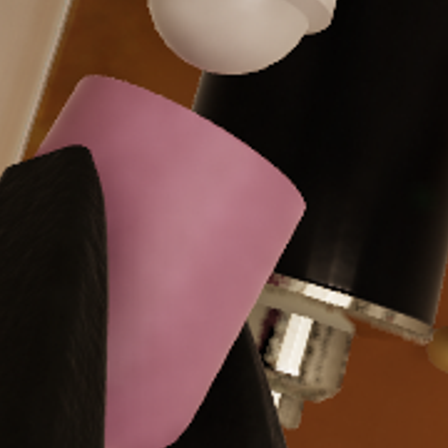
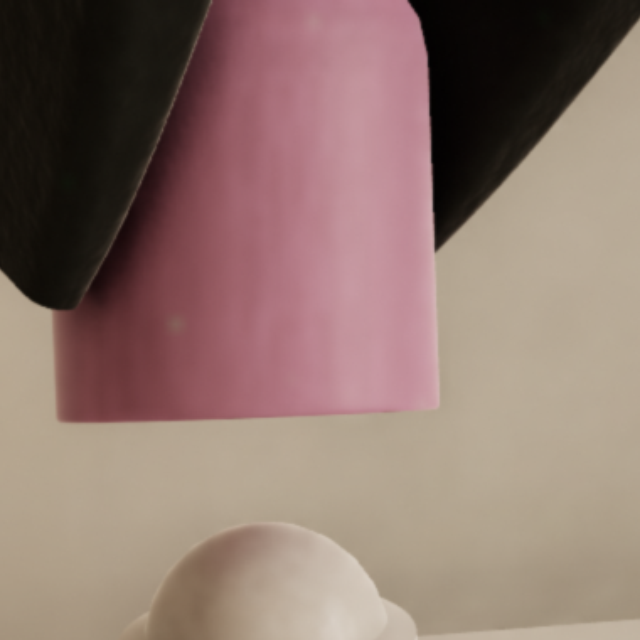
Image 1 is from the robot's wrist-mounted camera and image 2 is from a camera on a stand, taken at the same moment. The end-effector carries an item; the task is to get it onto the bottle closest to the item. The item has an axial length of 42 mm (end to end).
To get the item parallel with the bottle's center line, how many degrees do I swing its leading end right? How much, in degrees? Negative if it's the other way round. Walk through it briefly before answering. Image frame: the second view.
Leading end at (248, 415)
30 mm back along its center line: (235, 94)
If it were straight, that would be at (228, 92)
The difference has a component of 7.5 px right
At about 10.86 px/mm, that's 7.5 / 10.86 = 0.7 mm
Its back end leans asin(0.7 / 30) = 1° that way, so its leading end points left
=> +1
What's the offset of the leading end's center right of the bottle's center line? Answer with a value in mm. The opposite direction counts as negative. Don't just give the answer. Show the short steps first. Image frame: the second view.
Leading end at (248, 415), bottle at (259, 529)
Gap along the axis ≈ 11.7 mm
Pushed straight on, it lands at (255, 530)
Its miss has a component of 4.3 px left
Scale that way ≈ 10.12 px/mm
Offset = 4.3 / 10.12 = 0.4 mm
=> -0.4
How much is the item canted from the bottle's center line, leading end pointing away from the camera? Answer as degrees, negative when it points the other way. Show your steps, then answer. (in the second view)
If it were straight, the item would be seen about 75° from end-on
It's seen about 89° from end-on
Its back end leans 89 - 75 = 14° farther from the camera, so its leading end points closer to the camera
=> -14
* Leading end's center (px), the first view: (189, 145)
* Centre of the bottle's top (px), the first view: (209, 68)
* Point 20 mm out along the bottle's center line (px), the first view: (172, 200)
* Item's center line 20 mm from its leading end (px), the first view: (119, 267)
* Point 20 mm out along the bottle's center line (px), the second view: (247, 329)
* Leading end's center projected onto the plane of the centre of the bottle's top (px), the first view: (210, 69)
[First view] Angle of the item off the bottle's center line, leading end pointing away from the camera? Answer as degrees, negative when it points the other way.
+4
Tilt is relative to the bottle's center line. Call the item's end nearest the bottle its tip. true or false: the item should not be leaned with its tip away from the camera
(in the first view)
true
